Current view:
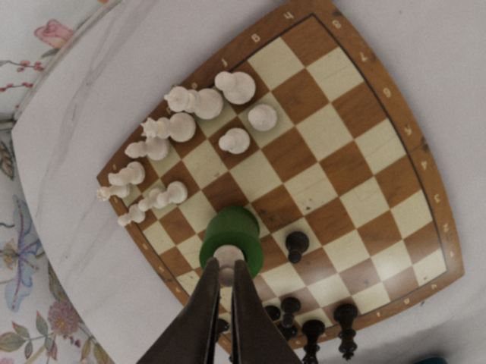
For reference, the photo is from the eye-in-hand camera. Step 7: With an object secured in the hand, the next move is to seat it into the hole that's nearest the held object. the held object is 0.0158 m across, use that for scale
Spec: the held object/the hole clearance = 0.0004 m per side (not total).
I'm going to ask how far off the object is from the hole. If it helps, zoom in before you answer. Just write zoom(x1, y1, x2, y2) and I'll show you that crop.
zoom(170, 210, 270, 310)
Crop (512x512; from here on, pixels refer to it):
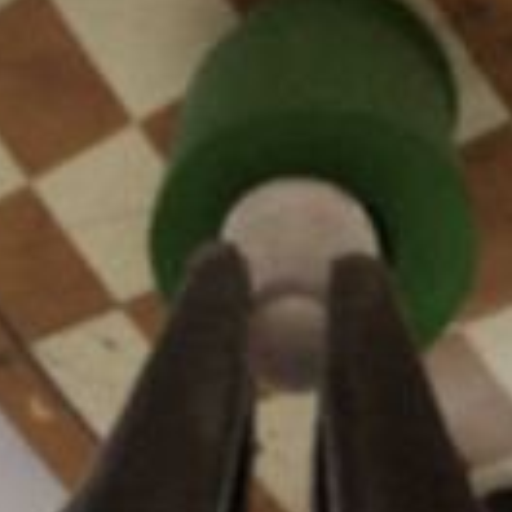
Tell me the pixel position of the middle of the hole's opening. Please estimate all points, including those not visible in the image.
[313, 258]
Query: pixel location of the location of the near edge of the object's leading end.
[299, 176]
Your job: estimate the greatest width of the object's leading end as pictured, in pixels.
157 px
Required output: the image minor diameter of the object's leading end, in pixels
139 px
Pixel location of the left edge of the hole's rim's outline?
[231, 255]
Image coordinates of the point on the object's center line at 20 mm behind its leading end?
[293, 348]
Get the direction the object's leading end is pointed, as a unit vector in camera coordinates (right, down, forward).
[-0.04, -0.12, 0.99]
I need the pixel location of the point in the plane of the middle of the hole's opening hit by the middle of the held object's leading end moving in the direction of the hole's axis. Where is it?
[298, 243]
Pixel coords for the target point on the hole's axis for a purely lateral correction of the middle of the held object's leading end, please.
[313, 263]
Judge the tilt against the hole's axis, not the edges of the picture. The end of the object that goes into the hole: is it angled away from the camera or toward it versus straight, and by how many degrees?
Away from the camera, 3.7°
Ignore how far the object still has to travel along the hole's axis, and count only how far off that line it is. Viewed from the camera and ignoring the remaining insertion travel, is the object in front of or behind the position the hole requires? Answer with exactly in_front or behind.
in_front
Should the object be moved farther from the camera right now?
Yes
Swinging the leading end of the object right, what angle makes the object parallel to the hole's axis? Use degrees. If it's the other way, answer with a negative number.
-0.5
